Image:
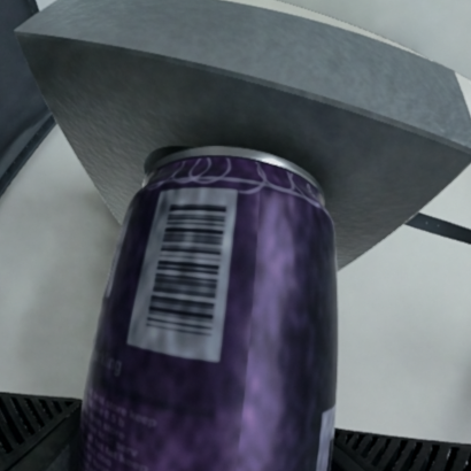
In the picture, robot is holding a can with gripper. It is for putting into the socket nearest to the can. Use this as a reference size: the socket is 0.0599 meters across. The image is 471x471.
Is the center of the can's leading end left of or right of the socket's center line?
right
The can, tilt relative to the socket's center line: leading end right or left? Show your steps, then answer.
Leading end at (233, 200)
50 mm back along its center line: (212, 378)
If it were straight, that would be at (166, 365)
The difference has a component of 46.3 px right
At about 4.2 px/mm, that's 46.3 / 4.2 = 11.0 mm
Its back end leans asin(11.0 / 50) = 13° that way, so its leading end points left
So: left
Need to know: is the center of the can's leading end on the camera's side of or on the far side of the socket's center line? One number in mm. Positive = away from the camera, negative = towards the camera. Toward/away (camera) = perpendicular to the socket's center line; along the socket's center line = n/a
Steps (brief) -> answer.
Leading end at (233, 200), socket at (217, 201)
Gap along the axis ≈ 7.3 mm
Pushed straight in, it lands at (240, 180)
Its miss has a component of 27.5 px towards the camera
Scale that way ≈ 1.37 px/mm
Offset = 27.5 / 1.37 = 20.1 mm
So: -20.1
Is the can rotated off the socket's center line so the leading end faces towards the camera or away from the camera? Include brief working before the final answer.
If it were straight, the can would be seen about 64° from end-on
It's seen about 61° from end-on
Its back end leans 64 - 61 = 3° towards the camera, so its leading end points away from the camera
So: away
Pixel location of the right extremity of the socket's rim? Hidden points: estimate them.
(292, 229)
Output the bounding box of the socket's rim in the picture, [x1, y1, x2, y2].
[143, 146, 298, 238]
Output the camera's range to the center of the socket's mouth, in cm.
10.8 cm
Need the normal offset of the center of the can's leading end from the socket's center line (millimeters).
20.6 mm
